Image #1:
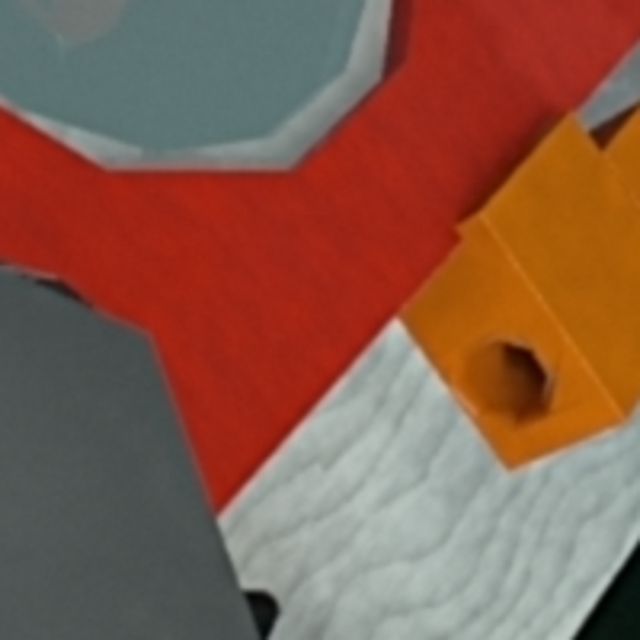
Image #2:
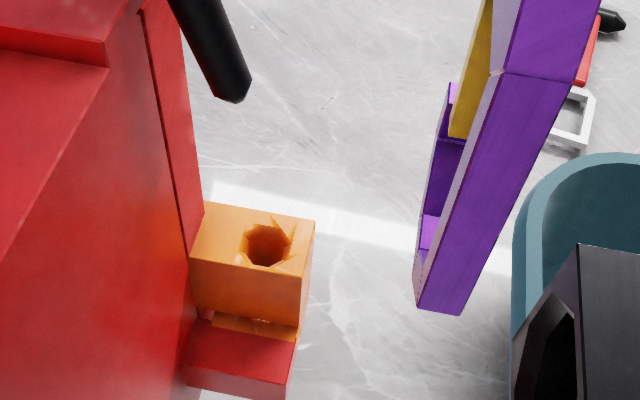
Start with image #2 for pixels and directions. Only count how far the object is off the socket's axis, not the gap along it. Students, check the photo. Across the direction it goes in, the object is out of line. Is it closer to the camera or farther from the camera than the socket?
Farther

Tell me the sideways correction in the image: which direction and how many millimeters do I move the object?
Right, 4.3 mm

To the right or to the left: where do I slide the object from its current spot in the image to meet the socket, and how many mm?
To the right, 4.3 mm

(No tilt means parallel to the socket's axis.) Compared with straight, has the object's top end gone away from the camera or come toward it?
Toward

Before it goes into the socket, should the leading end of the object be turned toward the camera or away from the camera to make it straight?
toward

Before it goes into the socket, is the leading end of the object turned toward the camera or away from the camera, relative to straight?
away

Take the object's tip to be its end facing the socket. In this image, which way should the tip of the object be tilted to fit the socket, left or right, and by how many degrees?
Left, 13.9 degrees

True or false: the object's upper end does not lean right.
true

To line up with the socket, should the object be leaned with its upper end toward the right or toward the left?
Its upper end should be leaned toward the right.
